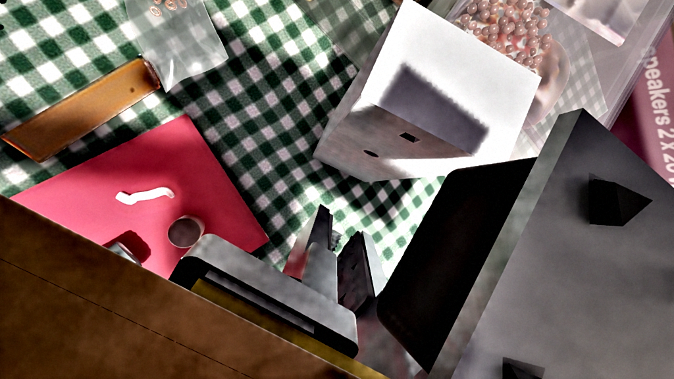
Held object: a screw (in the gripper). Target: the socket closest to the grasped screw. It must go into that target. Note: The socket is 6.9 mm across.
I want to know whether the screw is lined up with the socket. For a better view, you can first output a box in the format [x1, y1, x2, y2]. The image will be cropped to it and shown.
[290, 110, 450, 270]
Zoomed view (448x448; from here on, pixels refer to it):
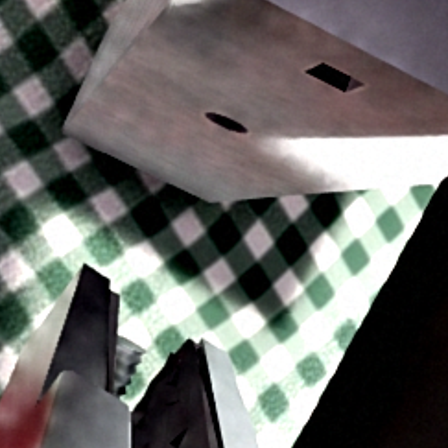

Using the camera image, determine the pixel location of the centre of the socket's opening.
[226, 123]

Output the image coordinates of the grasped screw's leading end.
[127, 342]

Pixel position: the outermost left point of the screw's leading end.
[107, 332]

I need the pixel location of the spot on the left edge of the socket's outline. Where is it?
[204, 113]

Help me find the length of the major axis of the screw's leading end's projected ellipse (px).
45 px

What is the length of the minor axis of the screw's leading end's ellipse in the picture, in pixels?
9 px

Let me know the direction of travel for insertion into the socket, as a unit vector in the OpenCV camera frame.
[0.41, -0.91, 0.07]

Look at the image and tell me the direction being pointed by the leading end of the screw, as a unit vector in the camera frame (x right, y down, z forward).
[0.45, -0.89, -0.06]

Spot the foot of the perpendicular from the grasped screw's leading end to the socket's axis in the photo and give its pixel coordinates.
[129, 342]

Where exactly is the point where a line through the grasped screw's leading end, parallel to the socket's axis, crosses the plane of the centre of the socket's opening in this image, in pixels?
[225, 118]

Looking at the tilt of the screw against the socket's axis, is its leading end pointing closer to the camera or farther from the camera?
closer

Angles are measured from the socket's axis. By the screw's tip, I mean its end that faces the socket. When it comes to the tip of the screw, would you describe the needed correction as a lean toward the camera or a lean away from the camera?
Away

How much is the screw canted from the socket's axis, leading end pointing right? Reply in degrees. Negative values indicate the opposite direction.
3
